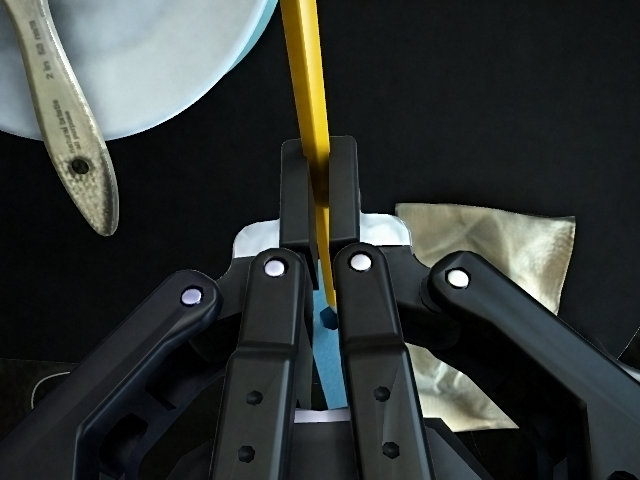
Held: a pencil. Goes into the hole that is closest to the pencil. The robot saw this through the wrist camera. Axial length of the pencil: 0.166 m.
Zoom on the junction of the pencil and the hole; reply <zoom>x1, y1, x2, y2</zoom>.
<zoom>280, 270, 380, 370</zoom>
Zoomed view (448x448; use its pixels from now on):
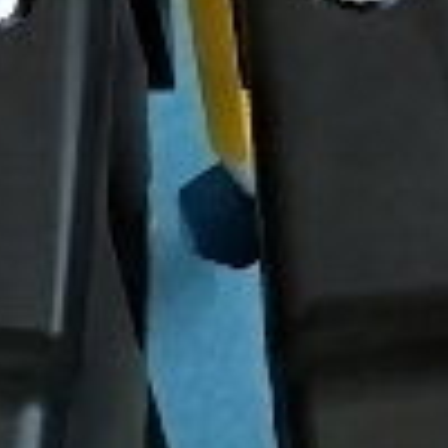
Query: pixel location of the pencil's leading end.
(255, 198)
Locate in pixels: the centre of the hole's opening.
(236, 211)
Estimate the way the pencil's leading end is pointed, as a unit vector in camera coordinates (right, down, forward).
[0.09, 0.59, 0.81]
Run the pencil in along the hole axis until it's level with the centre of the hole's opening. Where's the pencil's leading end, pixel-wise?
(258, 211)
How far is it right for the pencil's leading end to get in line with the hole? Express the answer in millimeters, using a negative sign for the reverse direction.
-2.1
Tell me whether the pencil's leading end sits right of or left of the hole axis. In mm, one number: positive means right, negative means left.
+2.1
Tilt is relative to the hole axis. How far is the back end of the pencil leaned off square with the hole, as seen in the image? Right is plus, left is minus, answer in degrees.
4°
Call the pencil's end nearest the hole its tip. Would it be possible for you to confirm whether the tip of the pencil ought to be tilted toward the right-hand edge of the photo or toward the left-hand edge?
It ought to be tilted toward the right-hand edge.
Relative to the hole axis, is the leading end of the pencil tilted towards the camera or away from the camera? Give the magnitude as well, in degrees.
Away, 1°
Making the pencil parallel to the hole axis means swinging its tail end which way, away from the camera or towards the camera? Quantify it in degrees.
Away, 1°
